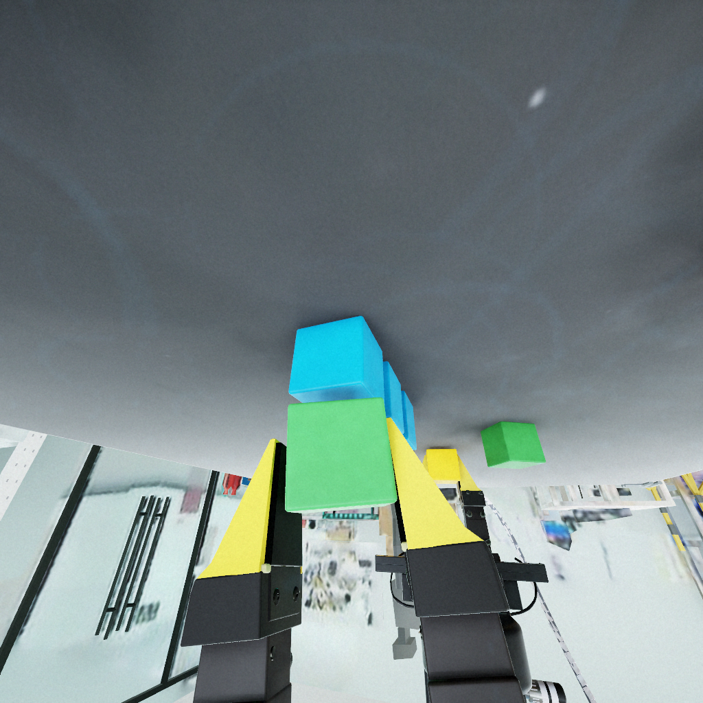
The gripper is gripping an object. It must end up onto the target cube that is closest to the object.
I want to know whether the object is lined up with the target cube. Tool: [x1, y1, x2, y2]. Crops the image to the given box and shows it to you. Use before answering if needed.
[230, 310, 460, 540]
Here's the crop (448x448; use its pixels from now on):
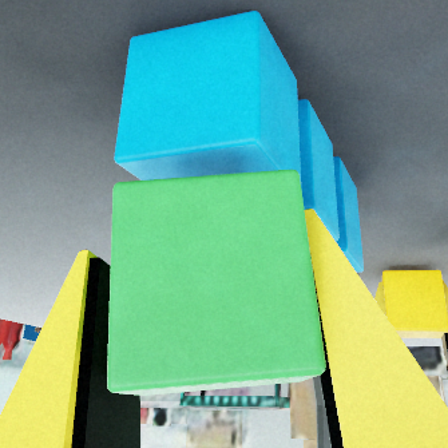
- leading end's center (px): (210, 202)
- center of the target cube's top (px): (212, 180)
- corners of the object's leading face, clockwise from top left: (111, 180), (299, 166), (285, 218), (140, 230)
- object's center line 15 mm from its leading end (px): (215, 288)
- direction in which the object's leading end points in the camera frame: [-0.08, -0.87, 0.49]
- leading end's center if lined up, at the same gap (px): (211, 218)
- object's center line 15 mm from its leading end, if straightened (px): (206, 287)
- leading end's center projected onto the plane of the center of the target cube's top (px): (211, 160)

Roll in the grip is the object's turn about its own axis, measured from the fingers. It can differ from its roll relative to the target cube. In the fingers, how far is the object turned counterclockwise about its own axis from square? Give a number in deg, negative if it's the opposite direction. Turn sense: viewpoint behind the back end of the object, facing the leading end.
-12

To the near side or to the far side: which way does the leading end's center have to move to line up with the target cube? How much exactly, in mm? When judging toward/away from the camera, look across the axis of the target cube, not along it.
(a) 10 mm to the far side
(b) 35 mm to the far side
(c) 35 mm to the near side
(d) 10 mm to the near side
a

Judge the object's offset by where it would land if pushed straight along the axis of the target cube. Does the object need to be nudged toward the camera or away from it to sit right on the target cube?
Away from it

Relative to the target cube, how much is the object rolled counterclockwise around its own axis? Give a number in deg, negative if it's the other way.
-20

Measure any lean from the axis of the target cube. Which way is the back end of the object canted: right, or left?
It's canted right.

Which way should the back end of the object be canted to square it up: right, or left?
It should be canted left.

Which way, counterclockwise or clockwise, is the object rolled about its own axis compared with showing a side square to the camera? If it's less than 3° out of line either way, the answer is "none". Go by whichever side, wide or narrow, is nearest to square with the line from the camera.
none

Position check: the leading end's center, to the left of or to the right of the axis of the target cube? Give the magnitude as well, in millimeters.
0 mm

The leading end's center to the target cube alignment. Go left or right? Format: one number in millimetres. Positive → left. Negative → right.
0
